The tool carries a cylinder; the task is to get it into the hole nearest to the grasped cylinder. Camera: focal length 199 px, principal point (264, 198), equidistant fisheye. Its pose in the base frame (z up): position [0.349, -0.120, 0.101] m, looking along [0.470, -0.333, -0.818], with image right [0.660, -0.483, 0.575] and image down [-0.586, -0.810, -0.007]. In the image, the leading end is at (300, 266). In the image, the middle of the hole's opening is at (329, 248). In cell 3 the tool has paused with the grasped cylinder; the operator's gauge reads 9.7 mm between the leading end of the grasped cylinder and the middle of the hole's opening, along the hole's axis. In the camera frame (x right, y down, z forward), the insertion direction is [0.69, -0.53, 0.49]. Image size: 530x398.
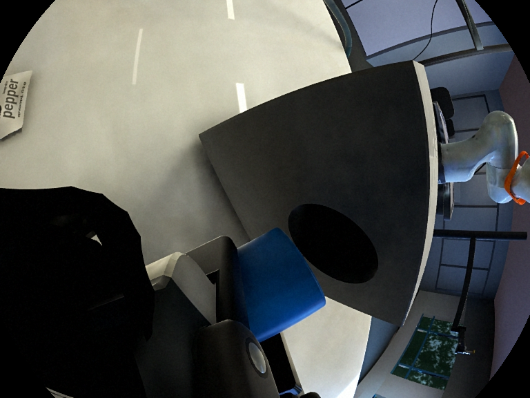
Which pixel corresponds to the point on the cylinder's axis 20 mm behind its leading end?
(249, 295)
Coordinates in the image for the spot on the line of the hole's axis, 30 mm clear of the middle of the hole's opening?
(268, 316)
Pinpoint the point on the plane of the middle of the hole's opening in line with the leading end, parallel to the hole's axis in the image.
(317, 247)
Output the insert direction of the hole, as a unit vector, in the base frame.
[1.00, -0.06, 0.00]
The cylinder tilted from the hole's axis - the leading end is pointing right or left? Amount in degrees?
Right, 17°
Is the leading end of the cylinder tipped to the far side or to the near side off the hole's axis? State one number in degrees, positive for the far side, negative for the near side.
-15
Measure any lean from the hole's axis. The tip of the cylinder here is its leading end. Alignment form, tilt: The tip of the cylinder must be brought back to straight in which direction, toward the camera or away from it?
The tip must be brought back 15° away from the camera.
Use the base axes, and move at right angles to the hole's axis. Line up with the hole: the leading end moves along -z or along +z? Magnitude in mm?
+z, 6 mm
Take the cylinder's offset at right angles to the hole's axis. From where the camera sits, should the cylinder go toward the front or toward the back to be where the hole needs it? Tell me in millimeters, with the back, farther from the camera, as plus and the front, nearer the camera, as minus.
-5 mm
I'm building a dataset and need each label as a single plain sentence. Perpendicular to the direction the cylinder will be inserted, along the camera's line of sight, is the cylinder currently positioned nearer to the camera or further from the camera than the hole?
It is positioned further from the camera.
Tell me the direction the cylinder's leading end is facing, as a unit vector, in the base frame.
[0.92, -0.08, 0.39]
